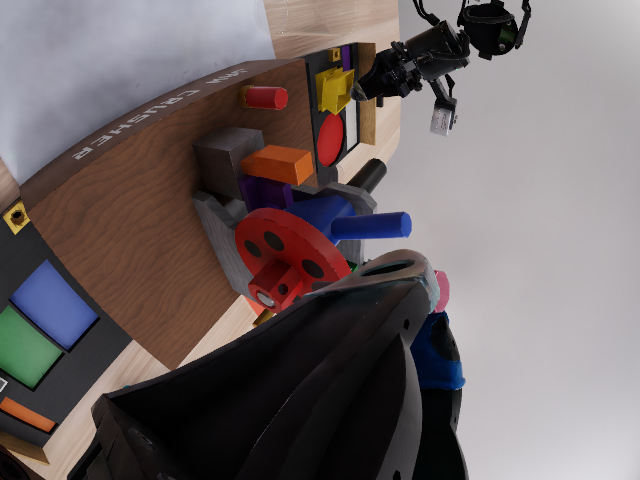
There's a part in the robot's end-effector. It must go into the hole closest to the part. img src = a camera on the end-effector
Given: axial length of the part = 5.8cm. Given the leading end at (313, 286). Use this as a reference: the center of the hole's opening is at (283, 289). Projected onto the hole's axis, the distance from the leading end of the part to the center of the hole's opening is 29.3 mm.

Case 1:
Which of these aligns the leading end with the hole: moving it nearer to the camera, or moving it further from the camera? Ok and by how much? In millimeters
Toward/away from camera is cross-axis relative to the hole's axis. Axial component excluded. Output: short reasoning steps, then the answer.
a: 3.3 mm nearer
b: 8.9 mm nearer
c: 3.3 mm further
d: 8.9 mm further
Leading end at (313, 286), hole at (283, 289)
Gap along the axis ≈ 29.3 mm
Pushed straight in, it lands at (277, 289)
Its miss has a component of 5.6 px nearer to the camera
Scale that way ≈ 1.7 px/mm
Offset = 5.6 / 1.7 = 3.3 mm
Answer: c
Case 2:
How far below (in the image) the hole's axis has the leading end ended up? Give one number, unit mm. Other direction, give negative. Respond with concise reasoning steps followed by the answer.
Leading end at (313, 286), hole at (283, 289)
Gap along the axis ≈ 29.3 mm
Pushed straight in, it lands at (277, 289)
Its miss has a component of 0.1 px toward the bottom of the picture
Scale that way ≈ 1.99 px/mm
Offset = 0.1 / 1.99 = 0.1 mm
Answer: +0.1
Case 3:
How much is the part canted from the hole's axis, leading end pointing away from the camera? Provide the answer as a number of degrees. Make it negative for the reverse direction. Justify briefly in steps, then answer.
If it were straight, the part would be seen about 38° from end-on
It's seen about 38° from end-on
Its rear end leans 38 - 38 = 0°
Answer: 0
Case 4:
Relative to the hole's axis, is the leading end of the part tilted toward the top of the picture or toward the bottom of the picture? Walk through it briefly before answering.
Leading end at (313, 286)
50 mm back along its center line: (418, 291)
If it were straight, that would be at (417, 275)
The difference has a component of 15.9 px toward the bottom of the picture
At about 3.35 px/mm, that's 15.9 / 3.35 = 4.7 mm
Its rear end leans asin(4.7 / 50) = 5° that way, so its leading end points toward the top of the picture
Answer: up
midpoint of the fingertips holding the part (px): (417, 268)
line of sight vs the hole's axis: 32 deg
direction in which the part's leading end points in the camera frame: [-0.63, 0.09, 0.77]
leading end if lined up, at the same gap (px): (319, 286)
